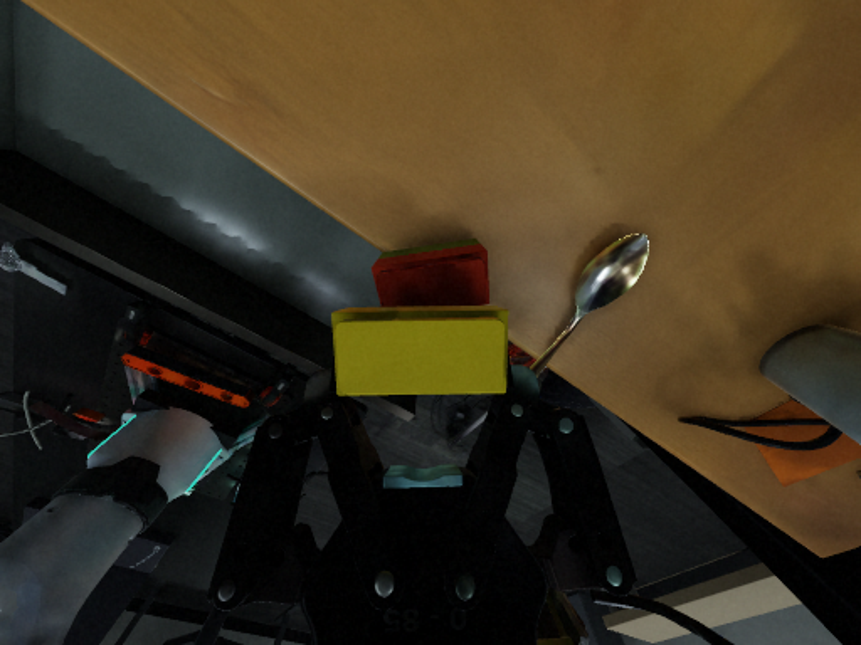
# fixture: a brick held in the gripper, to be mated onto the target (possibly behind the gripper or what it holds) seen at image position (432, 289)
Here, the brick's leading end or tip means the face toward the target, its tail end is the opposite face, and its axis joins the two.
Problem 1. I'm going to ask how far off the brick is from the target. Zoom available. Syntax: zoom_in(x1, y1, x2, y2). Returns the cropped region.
zoom_in(310, 180, 560, 430)
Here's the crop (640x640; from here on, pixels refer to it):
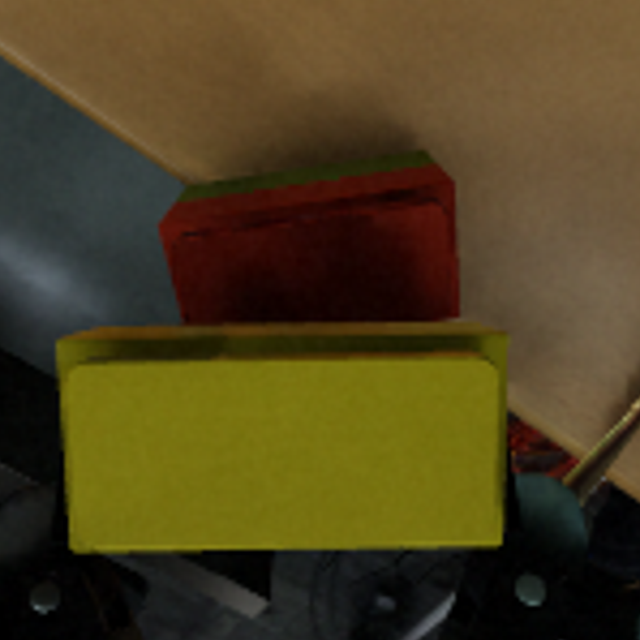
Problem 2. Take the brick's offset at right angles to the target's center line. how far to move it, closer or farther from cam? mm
closer, 10.8 mm
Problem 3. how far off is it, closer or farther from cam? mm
farther, 10.8 mm
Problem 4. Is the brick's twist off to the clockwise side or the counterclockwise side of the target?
clockwise
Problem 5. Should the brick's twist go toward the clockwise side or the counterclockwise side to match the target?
counterclockwise
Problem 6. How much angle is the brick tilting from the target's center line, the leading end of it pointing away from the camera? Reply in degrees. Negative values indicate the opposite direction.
19
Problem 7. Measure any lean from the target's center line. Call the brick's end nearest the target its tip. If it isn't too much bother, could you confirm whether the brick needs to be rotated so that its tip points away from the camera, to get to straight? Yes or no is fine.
No
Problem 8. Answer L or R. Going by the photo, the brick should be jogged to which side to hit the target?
R
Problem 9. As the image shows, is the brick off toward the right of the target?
No
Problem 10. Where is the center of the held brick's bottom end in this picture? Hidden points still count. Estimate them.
[288, 415]
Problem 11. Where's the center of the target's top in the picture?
[314, 280]
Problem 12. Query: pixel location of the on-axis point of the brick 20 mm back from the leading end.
[284, 447]
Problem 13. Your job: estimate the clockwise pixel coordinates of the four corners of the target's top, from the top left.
[165, 239], [448, 198], [453, 319], [194, 354]
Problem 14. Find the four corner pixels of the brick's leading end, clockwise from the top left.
[97, 326], [475, 321], [471, 501], [108, 506]
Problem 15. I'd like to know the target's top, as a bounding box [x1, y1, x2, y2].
[165, 198, 453, 354]
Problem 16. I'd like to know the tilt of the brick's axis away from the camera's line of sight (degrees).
13°
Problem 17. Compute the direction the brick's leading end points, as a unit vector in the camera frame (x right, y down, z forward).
[0.00, -0.15, 0.99]
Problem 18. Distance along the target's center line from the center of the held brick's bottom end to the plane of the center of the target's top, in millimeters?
Can't tell exactly at this size: roughly 29 to 45 mm. A closer look would help.
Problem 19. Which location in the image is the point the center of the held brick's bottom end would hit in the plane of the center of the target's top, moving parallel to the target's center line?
[293, 326]
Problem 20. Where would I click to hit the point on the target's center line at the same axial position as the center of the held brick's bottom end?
[315, 360]
